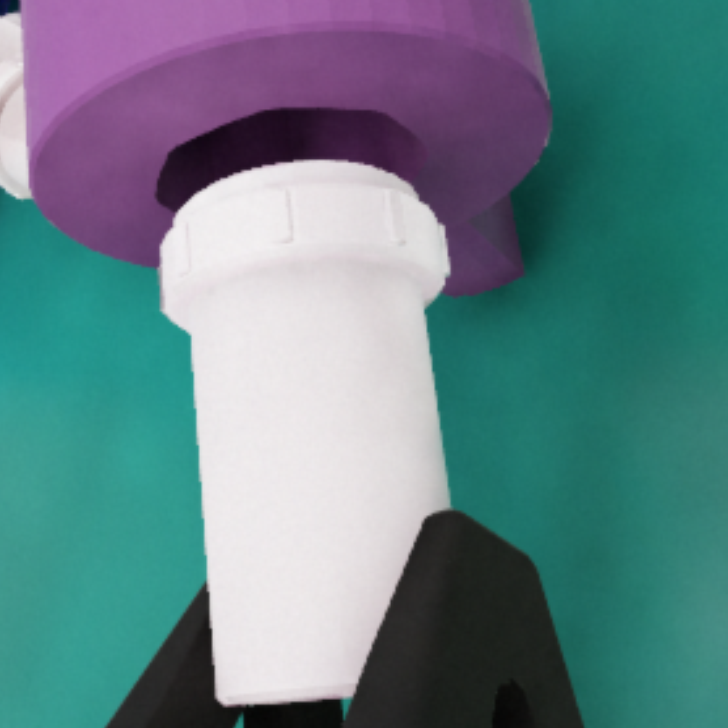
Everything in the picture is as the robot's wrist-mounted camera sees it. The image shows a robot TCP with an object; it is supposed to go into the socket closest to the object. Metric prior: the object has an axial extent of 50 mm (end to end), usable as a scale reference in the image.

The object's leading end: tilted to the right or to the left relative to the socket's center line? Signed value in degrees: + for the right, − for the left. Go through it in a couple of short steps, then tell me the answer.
Leading end at x=295, y=213
50 mm back along its center line: x=345, y=691
If it were straight, that would be at x=355, y=689
The difference has a component of 10.3 px to the left
At about 10.5 px/mm, that's 10.3 / 10.5 = 1.0 mm
Its rear end leans asin(1.0 / 50) = 1° that way, so its leading end points to the right
So: 1
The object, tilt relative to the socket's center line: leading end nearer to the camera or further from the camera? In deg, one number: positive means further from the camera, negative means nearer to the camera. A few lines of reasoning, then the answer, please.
If it were straight, the object would be seen about 65° from end-on
It's seen about 66° from end-on
Its rear end leans 66 - 65 = 1° further from the camera, so its leading end points nearer to the camera
So: -1
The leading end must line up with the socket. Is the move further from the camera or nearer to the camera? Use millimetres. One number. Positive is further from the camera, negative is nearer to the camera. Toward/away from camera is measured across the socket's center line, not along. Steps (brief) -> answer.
Leading end at x=295, y=213, socket at x=290, y=176
Gap along the axis ≈ 7.0 mm
Pushed straight in, it lands at x=288, y=156
Its miss has a component of 20.8 px nearer to the camera
Scale that way ≈ 4.04 px/mm
Offset = 20.8 / 4.04 = 5.1 mm
So: 5.1
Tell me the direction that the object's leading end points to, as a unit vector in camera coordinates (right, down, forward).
[-0.08, -0.95, 0.31]
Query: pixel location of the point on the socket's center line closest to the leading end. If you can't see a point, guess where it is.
x=297, y=232
